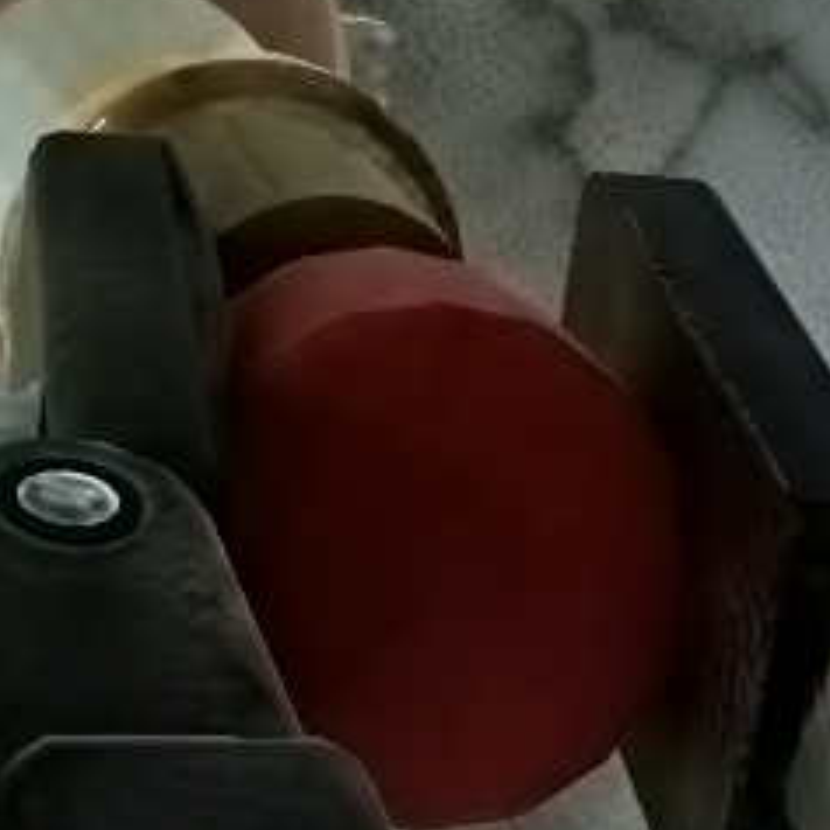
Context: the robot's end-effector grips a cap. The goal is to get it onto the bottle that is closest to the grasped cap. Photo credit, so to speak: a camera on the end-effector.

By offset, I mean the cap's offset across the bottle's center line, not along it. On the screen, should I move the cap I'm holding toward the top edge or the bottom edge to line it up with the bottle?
top
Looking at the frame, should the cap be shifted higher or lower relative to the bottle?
Higher
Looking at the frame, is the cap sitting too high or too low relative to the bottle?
Too low
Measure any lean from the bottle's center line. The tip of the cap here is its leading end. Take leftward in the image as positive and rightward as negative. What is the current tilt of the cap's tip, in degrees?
-6°
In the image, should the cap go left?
Yes
